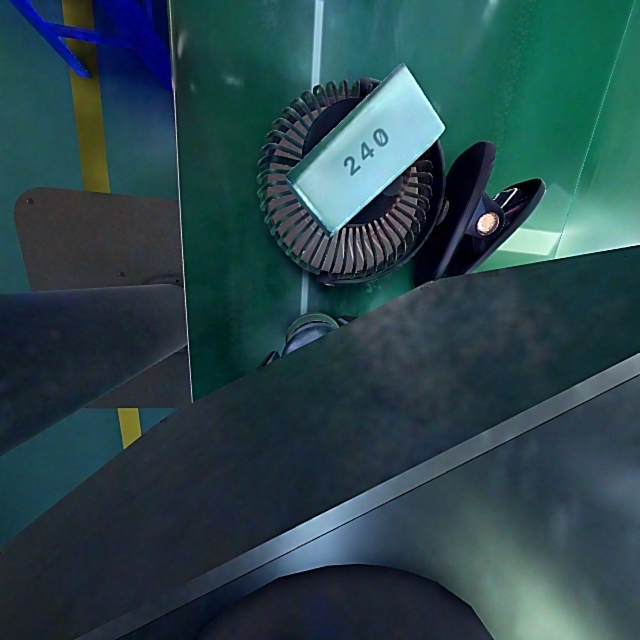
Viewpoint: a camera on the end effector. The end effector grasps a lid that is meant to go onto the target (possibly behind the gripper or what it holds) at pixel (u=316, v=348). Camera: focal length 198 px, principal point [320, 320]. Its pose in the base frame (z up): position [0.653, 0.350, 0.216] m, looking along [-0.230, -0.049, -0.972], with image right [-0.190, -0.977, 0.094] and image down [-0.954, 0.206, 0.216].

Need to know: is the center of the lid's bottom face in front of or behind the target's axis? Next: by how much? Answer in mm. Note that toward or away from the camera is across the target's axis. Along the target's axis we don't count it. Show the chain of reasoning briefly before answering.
Leading end at [318, 356], target at [316, 348]
Gap along the axis ≈ 18.0 mm
Pushed straight on, it lands at [316, 349]
Its miss has a component of 1.2 px away from the viewer
Scale that way ≈ 0.96 px/mm
Offset = 1.2 / 0.96 = 1.2 mm
=> behind, 1.2 mm
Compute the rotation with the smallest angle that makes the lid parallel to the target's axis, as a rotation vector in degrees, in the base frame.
[1, -5, 0]
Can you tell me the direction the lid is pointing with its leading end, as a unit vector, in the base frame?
[-0.09, -0.02, -1.00]
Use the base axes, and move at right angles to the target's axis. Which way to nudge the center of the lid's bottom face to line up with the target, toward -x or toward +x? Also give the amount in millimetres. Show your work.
Move to the right ≈ -0.6 mm, along [0.00, -1.00, 0.00]
Move away from the viewer ≈ -1.3 mm, along [-1.00, 0.00, 0.00]
x: -0.6 × 0.0 + -1.3 × -1.0 = 1.3 mm
=> +x, 1.3 mm
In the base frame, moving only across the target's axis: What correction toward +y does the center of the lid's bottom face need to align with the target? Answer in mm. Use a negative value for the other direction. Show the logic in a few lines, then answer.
Move to the right ≈ -0.6 mm, along [0.00, -1.00, 0.00]
Move away from the viewer ≈ -1.3 mm, along [-1.00, 0.00, 0.00]
y: -0.6 × -1.0 + -1.3 × 0.0 = 0.6 mm
=> +0.6
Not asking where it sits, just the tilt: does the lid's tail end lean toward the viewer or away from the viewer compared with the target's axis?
toward
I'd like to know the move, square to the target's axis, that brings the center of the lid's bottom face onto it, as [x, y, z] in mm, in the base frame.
[1.3, 0.6, 0.0]
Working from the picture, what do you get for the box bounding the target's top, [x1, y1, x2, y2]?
[285, 319, 345, 375]
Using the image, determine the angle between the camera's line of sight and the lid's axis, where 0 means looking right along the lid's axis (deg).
18°
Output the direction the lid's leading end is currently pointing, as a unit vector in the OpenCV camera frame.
[-0.06, -0.13, 0.99]
